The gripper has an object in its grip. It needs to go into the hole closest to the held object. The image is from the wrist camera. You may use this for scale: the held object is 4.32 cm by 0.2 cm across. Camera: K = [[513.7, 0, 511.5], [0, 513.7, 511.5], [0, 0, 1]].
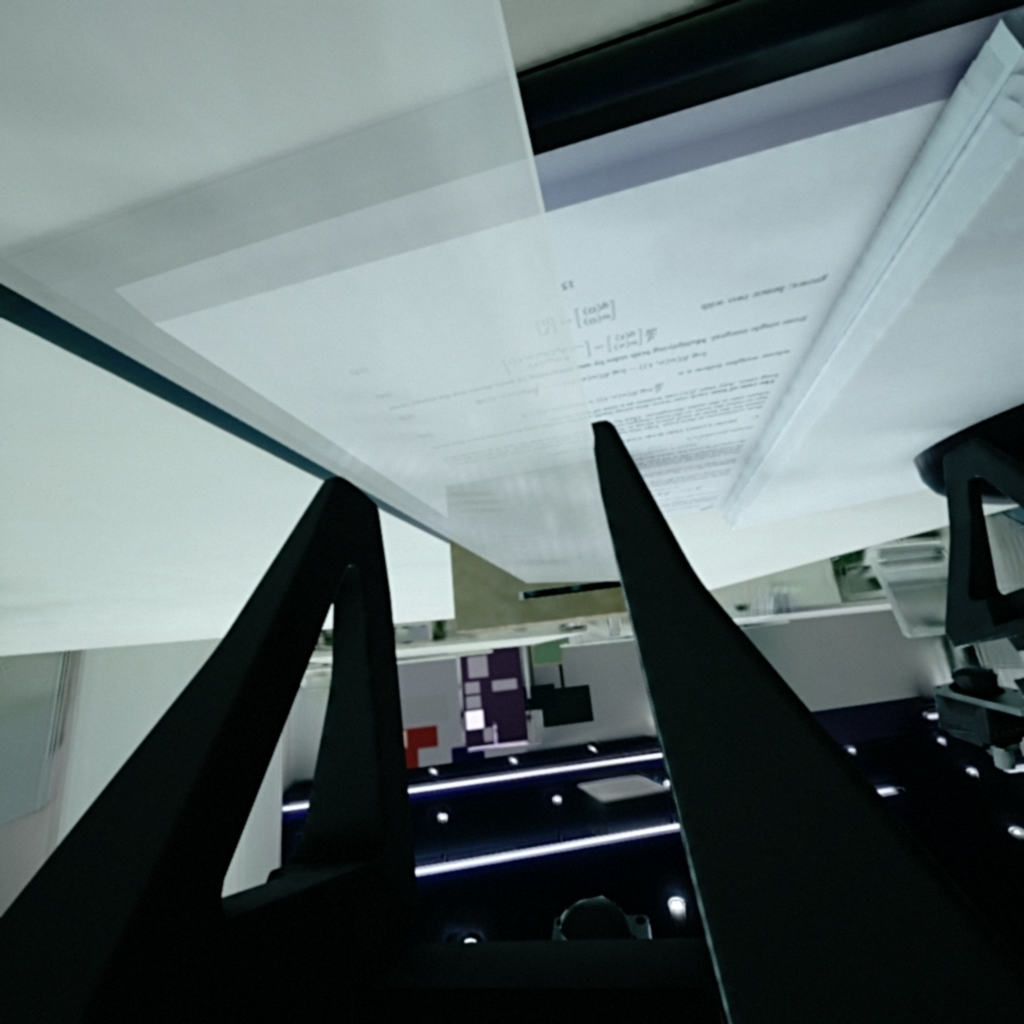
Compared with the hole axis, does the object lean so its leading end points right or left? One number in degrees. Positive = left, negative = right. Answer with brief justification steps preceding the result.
Leading end at (574, 579)
50 mm back along its center line: (557, 562)
If it were straight, that would be at (554, 562)
The difference has a component of 2.9 px right
At about 2.8 px/mm, that's 2.9 / 2.8 = 1.0 mm
Its tail end leans asin(1.0 / 50) = 1° that way, so its leading end points left
=> +1
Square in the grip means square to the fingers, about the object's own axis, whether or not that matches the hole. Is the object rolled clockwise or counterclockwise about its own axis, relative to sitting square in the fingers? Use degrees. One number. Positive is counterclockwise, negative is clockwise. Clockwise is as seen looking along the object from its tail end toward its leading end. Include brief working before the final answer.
Across its leading end, its midline runs from (526, 580) to (623, 578)
Square in the fingers, that would run from (527, 586) to (623, 572)
So it's rolled about 7° clockwise
=> -7
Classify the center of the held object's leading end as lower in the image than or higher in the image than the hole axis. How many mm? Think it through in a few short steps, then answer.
Leading end at (574, 579), hole at (571, 589)
Gap along the axis ≈ 2.9 mm
Pushed straight in, it lands at (575, 580)
Its miss has a component of 9.1 px toward the top of the picture
Scale that way ≈ 2.23 px/mm
Offset = 9.1 / 2.23 = 4.1 mm
=> Higher, 4.1 mm
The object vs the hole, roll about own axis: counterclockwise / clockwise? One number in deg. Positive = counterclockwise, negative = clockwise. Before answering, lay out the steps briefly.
Across its leading end, its midline runs from (526, 580) to (623, 578)
Matched to the hole, that would run from (527, 585) to (623, 573)
So it's rolled about 6° clockwise
=> -6
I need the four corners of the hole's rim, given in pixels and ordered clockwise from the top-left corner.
(522, 592), (620, 579), (621, 586), (523, 599)
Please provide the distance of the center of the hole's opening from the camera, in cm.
23.5 cm
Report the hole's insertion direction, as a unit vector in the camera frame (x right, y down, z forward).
[0.25, 0.24, 0.94]
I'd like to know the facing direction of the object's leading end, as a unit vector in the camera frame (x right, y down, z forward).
[0.23, 0.25, 0.94]
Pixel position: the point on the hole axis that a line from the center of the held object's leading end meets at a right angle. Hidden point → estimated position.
(570, 588)
